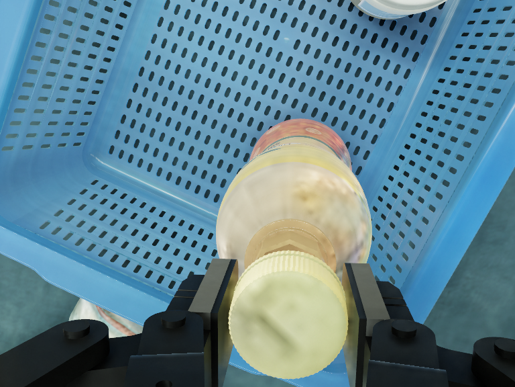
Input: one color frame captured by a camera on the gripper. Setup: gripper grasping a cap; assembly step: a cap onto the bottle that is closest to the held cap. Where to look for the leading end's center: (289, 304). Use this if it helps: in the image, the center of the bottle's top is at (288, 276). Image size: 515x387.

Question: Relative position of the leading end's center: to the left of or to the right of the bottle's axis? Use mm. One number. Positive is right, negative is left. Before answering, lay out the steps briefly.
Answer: Leading end at (289, 304), bottle at (288, 276)
Gap along the axis ≈ 30.3 mm
Pushed straight on, it lands at (291, 265)
Its miss has a component of 1.7 px right
Scale that way ≈ 3.1 px/mm
Offset = 1.7 / 3.1 = 0.5 mm
Answer: 0.5
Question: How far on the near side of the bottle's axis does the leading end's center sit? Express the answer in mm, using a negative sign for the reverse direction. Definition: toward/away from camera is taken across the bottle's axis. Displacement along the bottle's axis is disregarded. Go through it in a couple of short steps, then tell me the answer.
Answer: Leading end at (289, 304), bottle at (288, 276)
Gap along the axis ≈ 30.3 mm
Pushed straight on, it lands at (291, 265)
Its miss has a component of 11.3 px to the near side
Scale that way ≈ 2.93 px/mm
Offset = 11.3 / 2.93 = 3.9 mm
Answer: 3.9
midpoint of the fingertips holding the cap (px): (288, 302)
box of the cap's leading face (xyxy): [233, 250, 345, 356]
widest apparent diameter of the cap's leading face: 113 px
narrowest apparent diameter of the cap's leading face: 105 px
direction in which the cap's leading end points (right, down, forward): [0.07, -0.20, 0.98]
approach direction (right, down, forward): [0.08, -0.22, 0.97]
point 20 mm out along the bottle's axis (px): (287, 301)
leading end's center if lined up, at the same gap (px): (286, 317)
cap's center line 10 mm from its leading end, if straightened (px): (288, 320)
